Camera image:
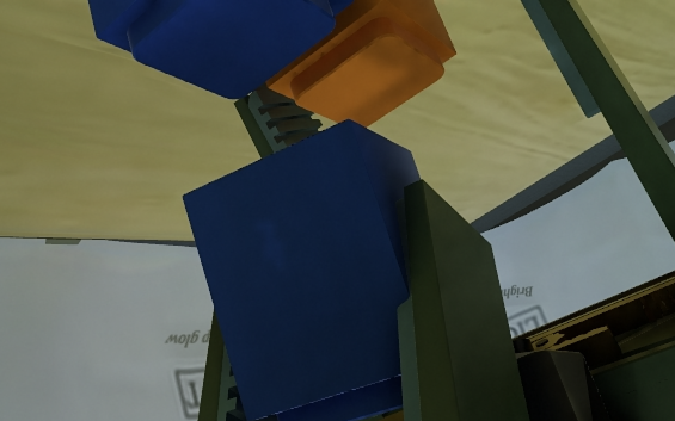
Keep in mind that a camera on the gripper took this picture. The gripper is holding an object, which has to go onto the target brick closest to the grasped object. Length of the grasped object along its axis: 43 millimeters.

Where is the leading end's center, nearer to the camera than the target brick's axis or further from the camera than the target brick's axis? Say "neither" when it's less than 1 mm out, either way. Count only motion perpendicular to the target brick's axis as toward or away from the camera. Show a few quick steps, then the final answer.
Leading end at (304,171), target brick at (238,40)
Gap along the axis ≈ 20.0 mm
Pushed straight on, it lands at (274,80)
Its miss has a component of 48.5 px further from the camera
Scale that way ≈ 3.36 px/mm
Offset = 48.5 / 3.36 = 14.4 mm
So: Further
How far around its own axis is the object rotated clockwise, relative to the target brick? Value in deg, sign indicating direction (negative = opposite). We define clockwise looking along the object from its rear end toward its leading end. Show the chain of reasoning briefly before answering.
Across its leading end, its midline runs from (231,203) to (384,135)
Matched to the target brick, that would run from (239,204) to (378,133)
So it's rolled about 9° clockwise
So: 9
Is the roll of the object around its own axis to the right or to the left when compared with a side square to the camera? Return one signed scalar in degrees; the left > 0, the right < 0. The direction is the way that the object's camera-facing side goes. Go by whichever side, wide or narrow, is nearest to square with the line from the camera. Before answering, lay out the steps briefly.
Across its leading end, its midline runs from (231,203) to (384,135)
Square to the camera, that would run from (219,198) to (389,144)
So it's rolled about 22° to the left
So: 22
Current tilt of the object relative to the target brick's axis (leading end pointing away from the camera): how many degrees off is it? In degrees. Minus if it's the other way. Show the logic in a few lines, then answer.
If it were straight, the object would be seen about 64° from end-on
It's seen about 74° from end-on
Its rear end leans 74 - 64 = 10° further from the camera, so its leading end points nearer to the camera
So: -10
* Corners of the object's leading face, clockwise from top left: (180,195), (349,117), (411,150), (272,209)
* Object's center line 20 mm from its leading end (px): (338,276)
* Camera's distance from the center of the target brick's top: 12.4 cm
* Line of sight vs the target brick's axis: 52 degrees
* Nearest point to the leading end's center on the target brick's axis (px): (269,140)
